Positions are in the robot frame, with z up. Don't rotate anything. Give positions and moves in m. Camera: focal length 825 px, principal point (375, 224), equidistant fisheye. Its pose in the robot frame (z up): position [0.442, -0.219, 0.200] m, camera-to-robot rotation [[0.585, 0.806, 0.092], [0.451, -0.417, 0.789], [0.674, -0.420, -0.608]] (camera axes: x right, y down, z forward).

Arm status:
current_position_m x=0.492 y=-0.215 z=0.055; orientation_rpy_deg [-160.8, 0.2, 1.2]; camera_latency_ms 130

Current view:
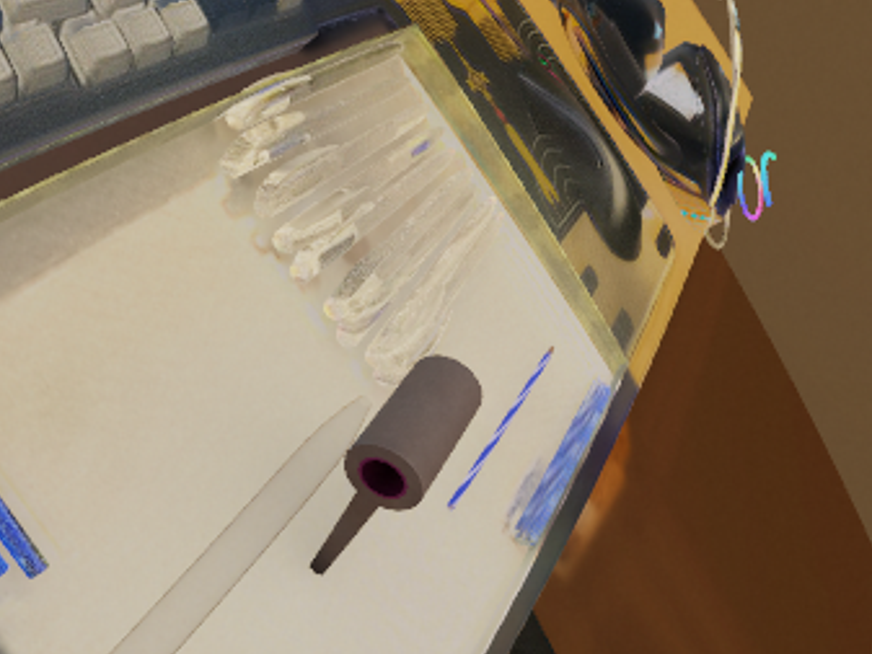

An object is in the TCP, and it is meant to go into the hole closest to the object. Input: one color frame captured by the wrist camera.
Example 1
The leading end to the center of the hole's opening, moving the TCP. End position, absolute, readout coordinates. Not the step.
x=0.514 y=-0.213 z=0.041
